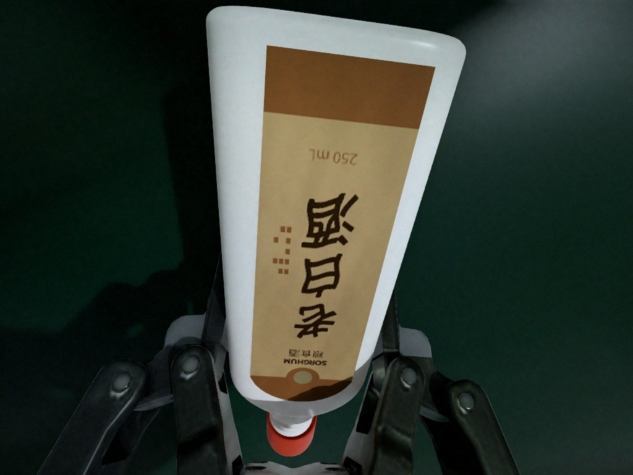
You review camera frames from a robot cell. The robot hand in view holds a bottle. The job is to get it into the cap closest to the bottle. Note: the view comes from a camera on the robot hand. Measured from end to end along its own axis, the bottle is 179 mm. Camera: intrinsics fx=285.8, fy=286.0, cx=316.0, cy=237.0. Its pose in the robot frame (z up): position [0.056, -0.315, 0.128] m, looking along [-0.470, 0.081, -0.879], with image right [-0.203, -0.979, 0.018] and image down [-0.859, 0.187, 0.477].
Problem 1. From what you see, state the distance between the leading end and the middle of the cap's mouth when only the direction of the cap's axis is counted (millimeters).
3.2 mm

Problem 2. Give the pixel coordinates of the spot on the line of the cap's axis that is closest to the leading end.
[292, 410]

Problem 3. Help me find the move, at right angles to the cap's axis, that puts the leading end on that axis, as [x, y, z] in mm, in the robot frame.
[-0.2, -0.7, -2.4]

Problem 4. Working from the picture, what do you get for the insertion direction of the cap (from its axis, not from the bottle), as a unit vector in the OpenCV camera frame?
[-0.11, 0.87, 0.47]

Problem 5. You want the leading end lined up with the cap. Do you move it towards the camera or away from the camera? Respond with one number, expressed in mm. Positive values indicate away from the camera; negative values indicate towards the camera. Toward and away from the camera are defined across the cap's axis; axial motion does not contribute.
2.4

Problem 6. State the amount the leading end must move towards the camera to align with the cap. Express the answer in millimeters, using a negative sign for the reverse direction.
-2.4

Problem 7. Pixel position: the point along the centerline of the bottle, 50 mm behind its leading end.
[297, 357]

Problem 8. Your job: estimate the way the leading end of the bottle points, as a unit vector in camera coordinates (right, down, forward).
[-0.11, 0.86, 0.50]

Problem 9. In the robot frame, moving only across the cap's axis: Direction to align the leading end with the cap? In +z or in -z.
-z

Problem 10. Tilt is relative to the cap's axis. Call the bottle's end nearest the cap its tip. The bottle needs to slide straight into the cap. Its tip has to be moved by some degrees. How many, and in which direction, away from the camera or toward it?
2 degrees, toward the camera.

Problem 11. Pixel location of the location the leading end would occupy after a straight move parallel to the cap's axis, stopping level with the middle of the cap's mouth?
[290, 418]

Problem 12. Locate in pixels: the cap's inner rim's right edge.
[315, 416]

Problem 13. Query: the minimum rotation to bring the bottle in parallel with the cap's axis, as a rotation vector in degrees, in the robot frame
[1, 2, 0]

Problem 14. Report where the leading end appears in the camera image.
[291, 414]

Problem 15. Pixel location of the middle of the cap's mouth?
[292, 413]
